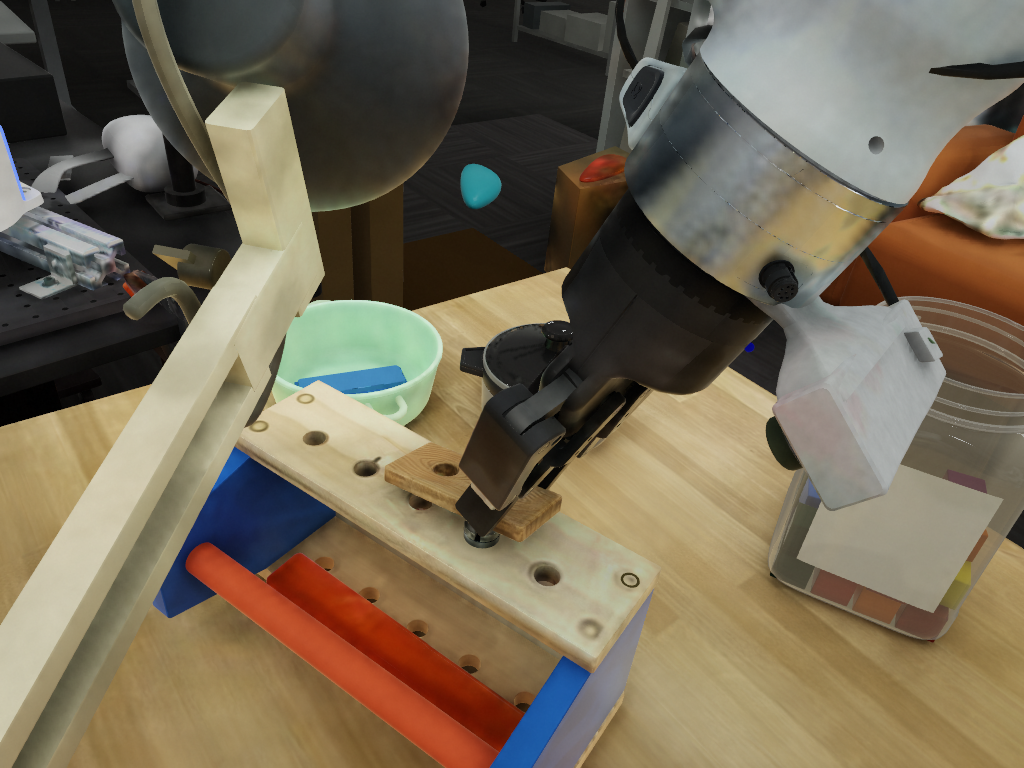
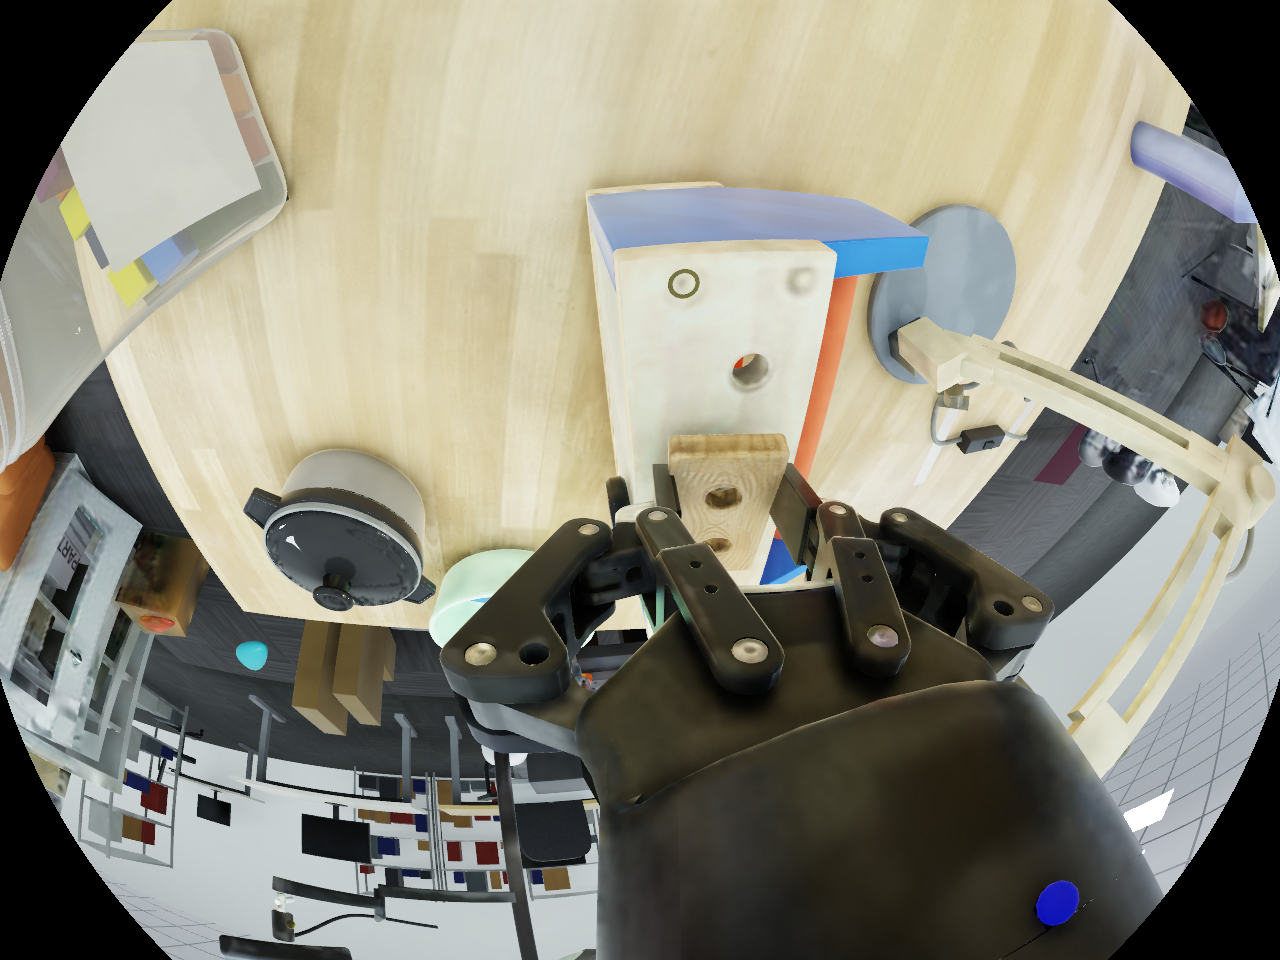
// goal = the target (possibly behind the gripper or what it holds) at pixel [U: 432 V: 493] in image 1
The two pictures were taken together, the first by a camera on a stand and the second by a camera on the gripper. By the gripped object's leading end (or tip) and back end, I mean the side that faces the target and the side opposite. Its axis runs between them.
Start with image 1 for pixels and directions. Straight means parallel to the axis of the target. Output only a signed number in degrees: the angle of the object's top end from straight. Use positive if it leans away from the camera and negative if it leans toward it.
12

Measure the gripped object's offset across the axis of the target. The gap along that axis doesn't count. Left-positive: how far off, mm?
-21.0 mm

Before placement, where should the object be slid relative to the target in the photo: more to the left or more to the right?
It should be slid more to the left.

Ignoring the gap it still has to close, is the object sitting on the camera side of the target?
Yes
